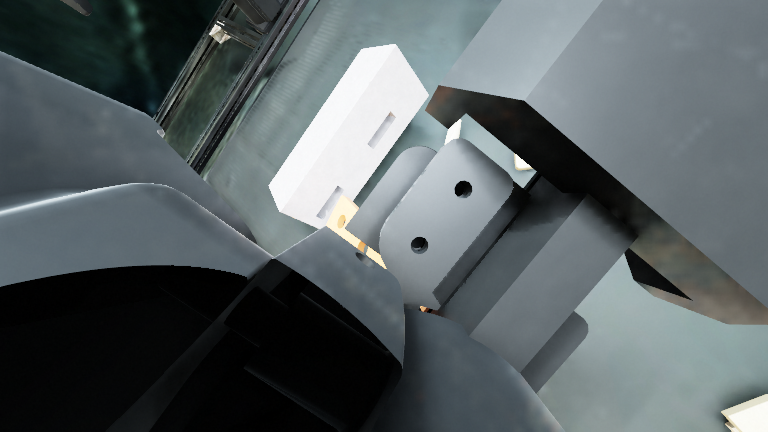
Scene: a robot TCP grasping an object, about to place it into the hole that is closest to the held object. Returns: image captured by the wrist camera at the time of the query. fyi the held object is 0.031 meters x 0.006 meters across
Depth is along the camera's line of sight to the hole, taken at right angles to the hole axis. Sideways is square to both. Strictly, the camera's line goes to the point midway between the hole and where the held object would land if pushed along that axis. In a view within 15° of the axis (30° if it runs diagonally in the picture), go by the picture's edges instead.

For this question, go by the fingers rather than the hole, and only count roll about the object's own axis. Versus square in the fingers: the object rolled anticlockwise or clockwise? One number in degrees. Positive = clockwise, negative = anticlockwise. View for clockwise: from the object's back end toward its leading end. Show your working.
Across its leading end, its midline runs from (328, 225) to (344, 195)
Square in the fingers, that would run from (325, 225) to (347, 196)
So it's rolled about 9° anticlockwise
Final answer: -9
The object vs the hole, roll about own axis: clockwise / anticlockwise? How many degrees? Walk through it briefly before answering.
Across its leading end, its midline runs from (328, 225) to (344, 195)
Matched to the hole, that would run from (326, 225) to (346, 196)
So it's rolled about 8° anticlockwise
Final answer: anticlockwise, 8°
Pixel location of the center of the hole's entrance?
(330, 203)
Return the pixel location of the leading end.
(336, 211)
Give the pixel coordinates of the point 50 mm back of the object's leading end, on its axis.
(363, 244)
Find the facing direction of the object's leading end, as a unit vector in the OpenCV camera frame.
[-0.50, -0.46, 0.73]
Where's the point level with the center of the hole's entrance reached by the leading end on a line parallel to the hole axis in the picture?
(330, 203)
